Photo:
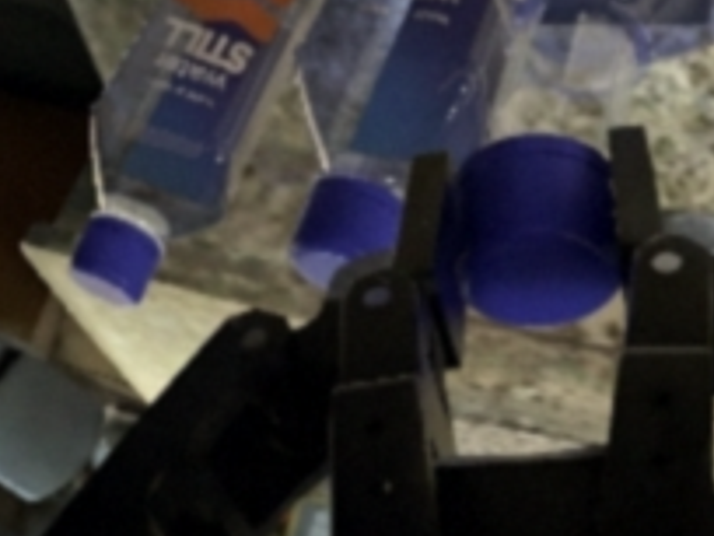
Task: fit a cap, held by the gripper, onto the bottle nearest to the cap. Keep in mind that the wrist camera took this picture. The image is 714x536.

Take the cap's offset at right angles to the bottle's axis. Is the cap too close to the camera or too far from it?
Too far
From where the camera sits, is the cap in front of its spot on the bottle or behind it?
behind
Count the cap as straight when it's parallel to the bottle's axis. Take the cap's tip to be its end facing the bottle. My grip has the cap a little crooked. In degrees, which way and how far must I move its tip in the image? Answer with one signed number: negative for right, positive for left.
-13°
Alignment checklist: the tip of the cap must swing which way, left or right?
right
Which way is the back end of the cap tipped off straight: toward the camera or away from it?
The back end is tipped toward the camera.
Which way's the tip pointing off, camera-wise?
Away from the camera.
